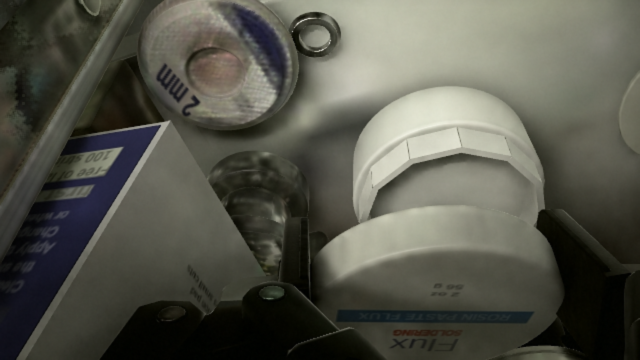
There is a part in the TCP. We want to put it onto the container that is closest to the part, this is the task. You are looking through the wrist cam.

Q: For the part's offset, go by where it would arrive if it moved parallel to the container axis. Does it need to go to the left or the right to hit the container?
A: right
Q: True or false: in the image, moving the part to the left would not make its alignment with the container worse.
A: False
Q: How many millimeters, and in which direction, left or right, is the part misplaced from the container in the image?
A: 10.1 mm, left
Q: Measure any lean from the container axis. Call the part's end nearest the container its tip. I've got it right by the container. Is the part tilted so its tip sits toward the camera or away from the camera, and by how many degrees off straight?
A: Tip toward the camera, 8°
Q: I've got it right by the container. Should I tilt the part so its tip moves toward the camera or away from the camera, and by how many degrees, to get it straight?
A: Tip away from the camera, 8°
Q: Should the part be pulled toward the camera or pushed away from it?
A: pushed
